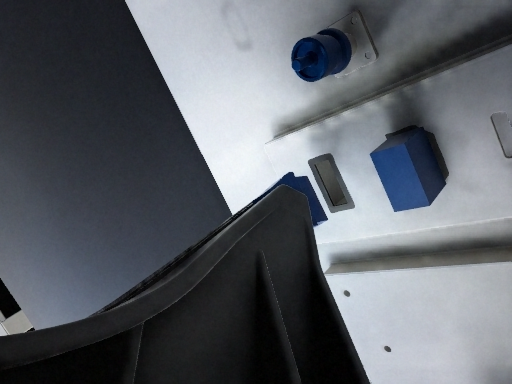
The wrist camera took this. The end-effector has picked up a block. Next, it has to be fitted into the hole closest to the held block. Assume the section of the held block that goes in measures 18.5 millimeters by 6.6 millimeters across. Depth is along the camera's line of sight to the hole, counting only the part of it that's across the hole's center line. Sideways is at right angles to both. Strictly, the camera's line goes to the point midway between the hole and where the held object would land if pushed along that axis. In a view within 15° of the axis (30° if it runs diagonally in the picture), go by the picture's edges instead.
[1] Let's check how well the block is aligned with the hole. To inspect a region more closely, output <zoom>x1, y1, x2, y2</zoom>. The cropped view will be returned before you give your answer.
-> <zoom>260, 150, 380, 270</zoom>
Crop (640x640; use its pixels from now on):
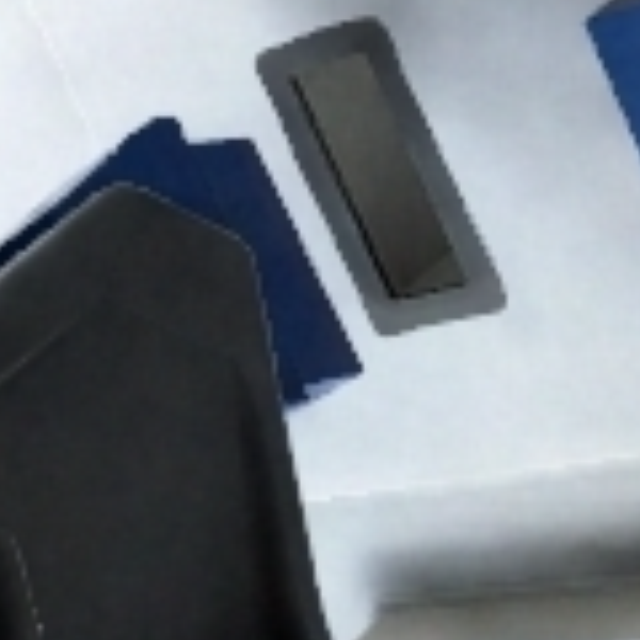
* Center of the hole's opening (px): (377, 179)
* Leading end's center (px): (274, 273)
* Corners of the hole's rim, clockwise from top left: (285, 74), (364, 49), (470, 286), (390, 303)
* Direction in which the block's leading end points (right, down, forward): [0.68, -0.08, 0.73]
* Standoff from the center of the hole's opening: 14.8 mm
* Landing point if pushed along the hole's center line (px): (376, 188)
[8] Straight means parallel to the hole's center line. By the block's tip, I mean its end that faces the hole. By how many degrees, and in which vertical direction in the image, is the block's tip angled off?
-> 17.4° down
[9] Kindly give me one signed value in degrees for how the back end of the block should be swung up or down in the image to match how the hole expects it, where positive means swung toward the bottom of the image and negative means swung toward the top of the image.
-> +17.4°
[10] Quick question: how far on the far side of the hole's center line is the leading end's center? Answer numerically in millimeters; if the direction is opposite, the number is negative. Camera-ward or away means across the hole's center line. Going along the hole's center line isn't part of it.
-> 0.6
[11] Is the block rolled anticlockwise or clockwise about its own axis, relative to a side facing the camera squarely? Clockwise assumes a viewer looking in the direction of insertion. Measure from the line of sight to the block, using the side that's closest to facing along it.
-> Anticlockwise
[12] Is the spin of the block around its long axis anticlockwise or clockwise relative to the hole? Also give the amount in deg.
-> 15.6° anticlockwise
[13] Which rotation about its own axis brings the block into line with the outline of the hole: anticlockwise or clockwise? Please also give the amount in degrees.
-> 15.6° clockwise
